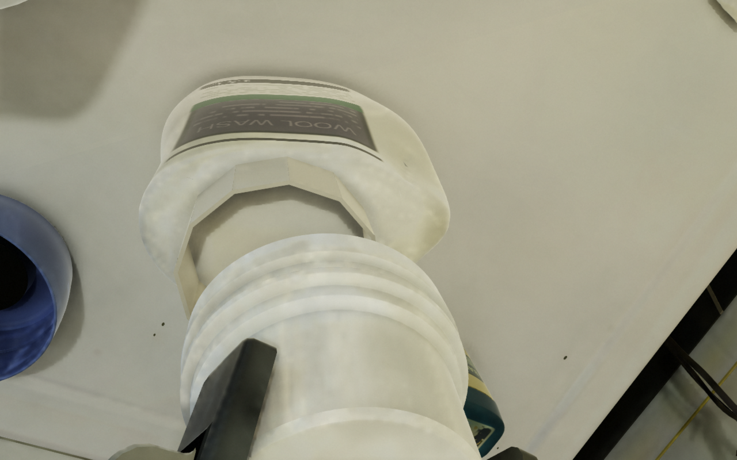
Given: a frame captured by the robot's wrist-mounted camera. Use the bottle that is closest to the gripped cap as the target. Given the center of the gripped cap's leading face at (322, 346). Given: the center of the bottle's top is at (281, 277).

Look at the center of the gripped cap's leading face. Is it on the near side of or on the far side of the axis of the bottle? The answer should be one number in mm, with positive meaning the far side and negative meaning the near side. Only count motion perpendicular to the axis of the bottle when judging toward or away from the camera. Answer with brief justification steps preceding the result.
Leading end at (322, 346), bottle at (281, 277)
Gap along the axis ≈ 26.2 mm
Pushed straight on, it lands at (315, 300)
Its miss has a component of 25.9 px to the far side
Scale that way ≈ 2.72 px/mm
Offset = 25.9 / 2.72 = 9.5 mm
Answer: +9.5
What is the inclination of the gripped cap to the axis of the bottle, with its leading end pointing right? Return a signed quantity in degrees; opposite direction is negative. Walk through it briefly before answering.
Leading end at (322, 346)
30 mm back along its center line: (331, 417)
If it were straight, that would be at (331, 417)
The difference has a component of 0.5 px left
At about 4.17 px/mm, that's 0.5 / 4.17 = 0.1 mm
Its back end leans asin(0.1 / 30) = 0° that way
Answer: 0
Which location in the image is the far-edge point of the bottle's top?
(289, 362)
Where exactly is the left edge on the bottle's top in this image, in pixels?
(175, 287)
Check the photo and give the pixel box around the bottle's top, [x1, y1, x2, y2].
[175, 182, 381, 362]
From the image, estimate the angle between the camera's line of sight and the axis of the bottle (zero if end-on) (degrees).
28 degrees
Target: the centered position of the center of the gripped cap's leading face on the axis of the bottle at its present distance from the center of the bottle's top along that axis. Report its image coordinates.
(282, 321)
